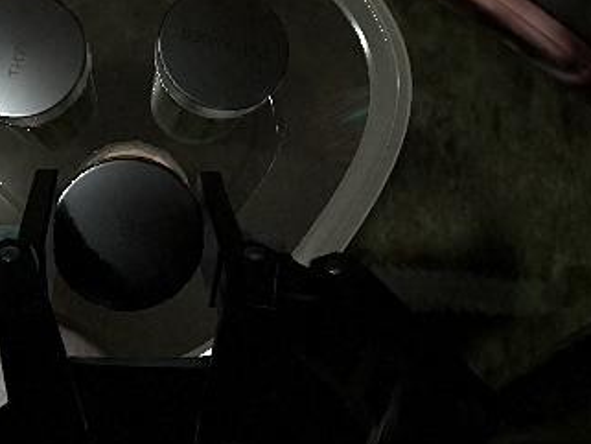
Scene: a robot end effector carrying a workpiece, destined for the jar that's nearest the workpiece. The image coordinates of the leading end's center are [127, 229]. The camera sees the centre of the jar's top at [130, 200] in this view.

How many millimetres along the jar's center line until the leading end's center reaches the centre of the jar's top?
Can't tell exactly from nearly end-on: probably 0 to 11 mm. A look from the side would settle it.
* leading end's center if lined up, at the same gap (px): [130, 199]
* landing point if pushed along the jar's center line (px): [127, 229]

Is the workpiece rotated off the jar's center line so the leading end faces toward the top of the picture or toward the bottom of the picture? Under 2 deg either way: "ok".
up

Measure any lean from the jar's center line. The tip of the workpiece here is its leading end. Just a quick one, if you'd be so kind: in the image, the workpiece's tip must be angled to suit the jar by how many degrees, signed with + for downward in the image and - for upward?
+7.4°

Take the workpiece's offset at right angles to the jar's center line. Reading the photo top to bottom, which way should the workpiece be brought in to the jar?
Toward the top

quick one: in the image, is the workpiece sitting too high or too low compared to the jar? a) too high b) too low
b
